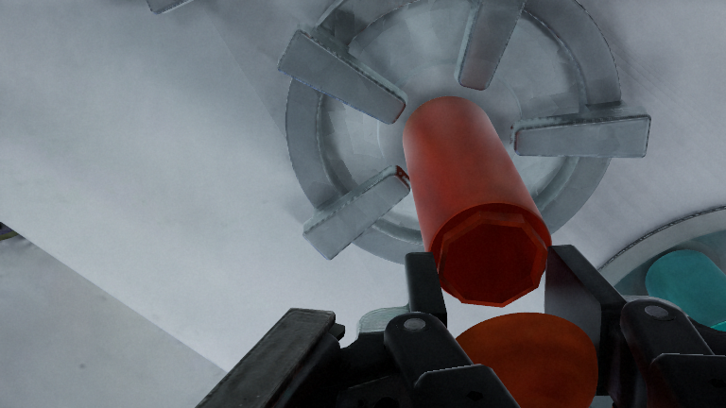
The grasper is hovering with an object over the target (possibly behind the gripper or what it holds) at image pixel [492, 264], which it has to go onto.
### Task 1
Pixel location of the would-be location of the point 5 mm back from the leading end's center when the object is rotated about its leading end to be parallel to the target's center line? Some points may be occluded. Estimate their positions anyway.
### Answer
[519, 386]

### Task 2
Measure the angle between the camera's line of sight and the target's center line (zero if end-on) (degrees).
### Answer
35

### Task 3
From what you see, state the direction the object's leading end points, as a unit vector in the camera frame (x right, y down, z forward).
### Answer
[0.00, -0.53, 0.85]

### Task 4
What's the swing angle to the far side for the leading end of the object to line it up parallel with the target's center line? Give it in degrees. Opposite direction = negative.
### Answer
4

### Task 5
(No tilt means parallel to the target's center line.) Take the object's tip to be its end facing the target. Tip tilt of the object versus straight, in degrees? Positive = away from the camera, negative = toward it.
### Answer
-4°

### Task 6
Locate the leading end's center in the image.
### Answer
[515, 370]

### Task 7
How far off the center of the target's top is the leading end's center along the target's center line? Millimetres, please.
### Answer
34.6 mm

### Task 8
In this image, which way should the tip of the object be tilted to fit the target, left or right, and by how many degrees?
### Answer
Right, 2 degrees

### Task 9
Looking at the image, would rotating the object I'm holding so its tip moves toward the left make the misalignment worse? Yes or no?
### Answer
Yes

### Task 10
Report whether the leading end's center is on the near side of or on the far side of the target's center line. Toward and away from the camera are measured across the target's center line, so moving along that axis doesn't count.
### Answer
far side

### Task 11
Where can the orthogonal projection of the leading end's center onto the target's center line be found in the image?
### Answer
[513, 355]

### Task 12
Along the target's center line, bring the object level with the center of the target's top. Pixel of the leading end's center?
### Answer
[493, 278]
